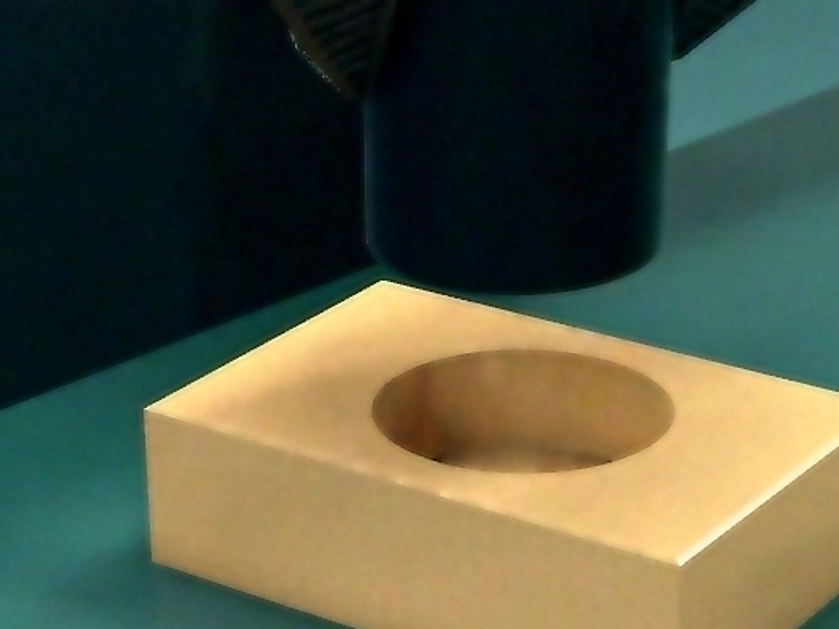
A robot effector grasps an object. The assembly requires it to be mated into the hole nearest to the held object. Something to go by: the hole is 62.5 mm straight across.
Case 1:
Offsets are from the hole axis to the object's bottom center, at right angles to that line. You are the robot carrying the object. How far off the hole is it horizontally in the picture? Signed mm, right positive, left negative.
-2.2 mm

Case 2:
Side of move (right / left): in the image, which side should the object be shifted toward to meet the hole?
Right

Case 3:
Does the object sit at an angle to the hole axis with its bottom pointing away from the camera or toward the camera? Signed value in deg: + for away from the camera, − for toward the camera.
1

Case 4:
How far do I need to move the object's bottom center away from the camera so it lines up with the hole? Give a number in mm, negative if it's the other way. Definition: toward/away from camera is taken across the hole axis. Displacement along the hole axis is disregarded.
-11.7

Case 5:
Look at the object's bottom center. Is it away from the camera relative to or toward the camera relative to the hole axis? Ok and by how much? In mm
away, 11.7 mm

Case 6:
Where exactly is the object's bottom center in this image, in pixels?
(514, 239)

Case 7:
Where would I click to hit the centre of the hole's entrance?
(522, 408)

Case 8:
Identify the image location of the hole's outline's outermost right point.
(675, 409)

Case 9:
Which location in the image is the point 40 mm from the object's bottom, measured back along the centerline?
(516, 50)

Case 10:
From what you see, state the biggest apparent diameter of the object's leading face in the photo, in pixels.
297 px

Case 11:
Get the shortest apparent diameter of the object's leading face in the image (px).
109 px

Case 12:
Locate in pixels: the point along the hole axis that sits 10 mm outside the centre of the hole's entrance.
(523, 363)

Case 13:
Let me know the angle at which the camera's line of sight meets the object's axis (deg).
69 degrees

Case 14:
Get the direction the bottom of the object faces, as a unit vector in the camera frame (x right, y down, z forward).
[0.03, 0.87, 0.48]

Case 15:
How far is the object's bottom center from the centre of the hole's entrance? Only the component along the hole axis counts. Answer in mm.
32.7 mm

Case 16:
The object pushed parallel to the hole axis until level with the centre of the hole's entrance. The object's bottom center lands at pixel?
(512, 385)
